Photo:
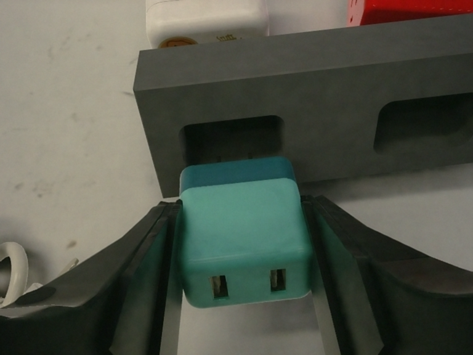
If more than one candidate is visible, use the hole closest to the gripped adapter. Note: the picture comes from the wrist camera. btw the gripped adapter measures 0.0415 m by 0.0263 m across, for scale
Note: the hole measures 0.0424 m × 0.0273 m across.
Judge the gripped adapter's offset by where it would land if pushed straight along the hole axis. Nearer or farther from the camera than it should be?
farther

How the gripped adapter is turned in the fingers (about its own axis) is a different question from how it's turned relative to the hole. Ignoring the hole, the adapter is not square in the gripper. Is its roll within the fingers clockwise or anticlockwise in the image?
Anticlockwise
